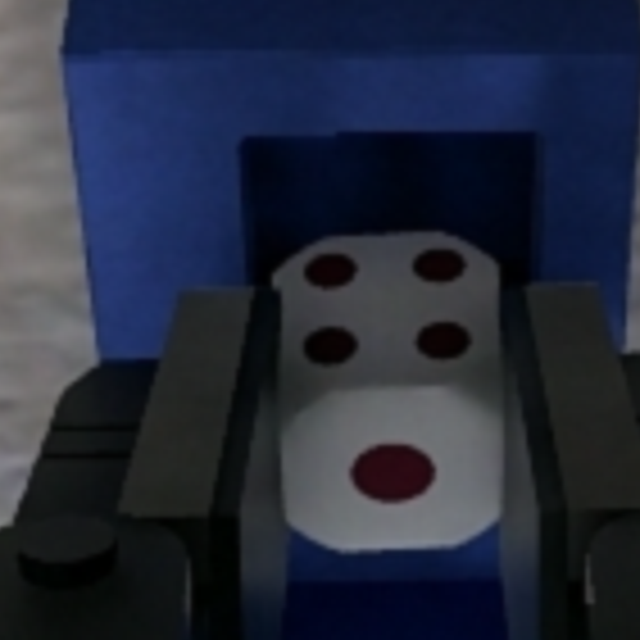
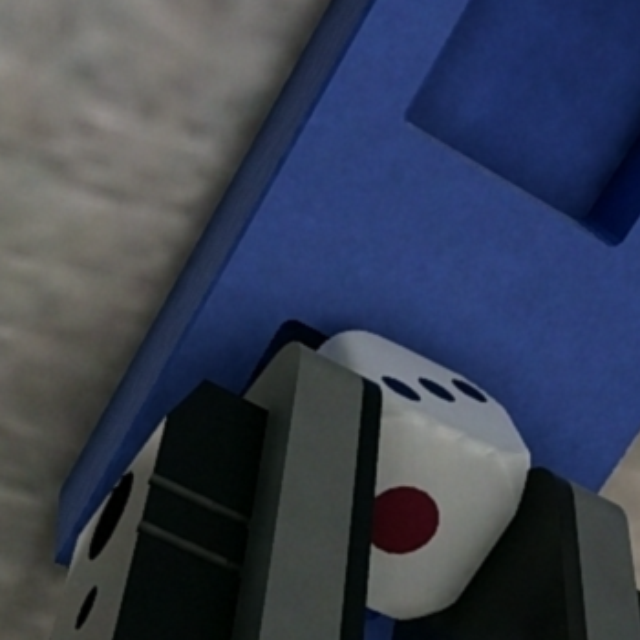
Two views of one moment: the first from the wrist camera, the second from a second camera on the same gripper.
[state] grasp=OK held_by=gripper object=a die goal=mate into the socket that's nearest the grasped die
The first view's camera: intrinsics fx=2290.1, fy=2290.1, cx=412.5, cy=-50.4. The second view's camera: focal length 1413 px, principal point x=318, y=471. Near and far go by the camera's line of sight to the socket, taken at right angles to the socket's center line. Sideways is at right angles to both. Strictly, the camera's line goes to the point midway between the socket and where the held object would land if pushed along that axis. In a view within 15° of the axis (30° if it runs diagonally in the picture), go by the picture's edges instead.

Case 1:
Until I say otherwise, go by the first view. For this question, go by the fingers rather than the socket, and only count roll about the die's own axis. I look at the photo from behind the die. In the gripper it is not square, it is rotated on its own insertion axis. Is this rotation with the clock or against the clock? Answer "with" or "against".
against

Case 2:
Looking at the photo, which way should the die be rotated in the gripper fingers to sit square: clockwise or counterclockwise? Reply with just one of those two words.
clockwise

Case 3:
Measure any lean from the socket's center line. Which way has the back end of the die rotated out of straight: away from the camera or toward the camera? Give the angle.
Toward the camera, 3°

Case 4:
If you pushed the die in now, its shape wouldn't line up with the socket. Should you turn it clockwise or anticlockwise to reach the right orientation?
Turn it clockwise.

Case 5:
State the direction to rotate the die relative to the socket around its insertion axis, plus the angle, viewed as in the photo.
clockwise, 2°

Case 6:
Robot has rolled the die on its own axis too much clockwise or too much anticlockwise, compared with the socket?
anticlockwise

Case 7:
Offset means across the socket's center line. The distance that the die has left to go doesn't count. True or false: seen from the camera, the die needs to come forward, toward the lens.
True

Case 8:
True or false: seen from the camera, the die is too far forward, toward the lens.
False
